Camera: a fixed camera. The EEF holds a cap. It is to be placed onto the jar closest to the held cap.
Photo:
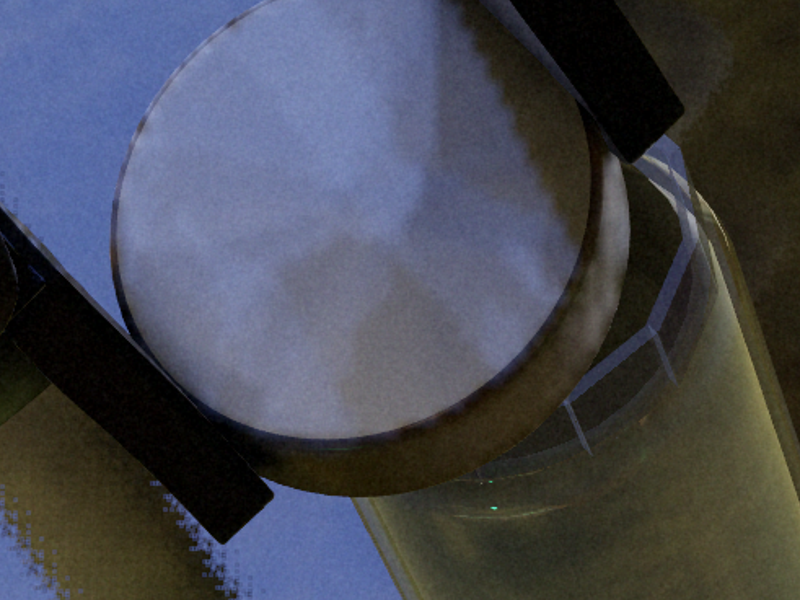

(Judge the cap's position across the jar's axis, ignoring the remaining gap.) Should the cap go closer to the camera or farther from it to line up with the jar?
Farther

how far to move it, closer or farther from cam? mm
farther, 2 mm

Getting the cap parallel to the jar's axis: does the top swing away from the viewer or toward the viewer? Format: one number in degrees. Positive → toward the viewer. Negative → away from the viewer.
-13

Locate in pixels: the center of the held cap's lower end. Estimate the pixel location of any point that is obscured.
(381, 256)

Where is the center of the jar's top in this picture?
(484, 246)

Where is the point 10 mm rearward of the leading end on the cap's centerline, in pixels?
(355, 216)

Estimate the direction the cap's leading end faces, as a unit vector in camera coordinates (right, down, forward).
[0.30, 0.29, 0.91]

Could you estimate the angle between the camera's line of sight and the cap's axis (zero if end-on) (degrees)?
24 deg

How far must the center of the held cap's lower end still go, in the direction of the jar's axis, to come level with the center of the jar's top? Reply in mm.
7 mm

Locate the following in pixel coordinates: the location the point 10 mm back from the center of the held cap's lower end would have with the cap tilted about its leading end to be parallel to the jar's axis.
(351, 192)

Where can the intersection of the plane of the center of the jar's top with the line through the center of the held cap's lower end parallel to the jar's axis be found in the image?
(402, 299)
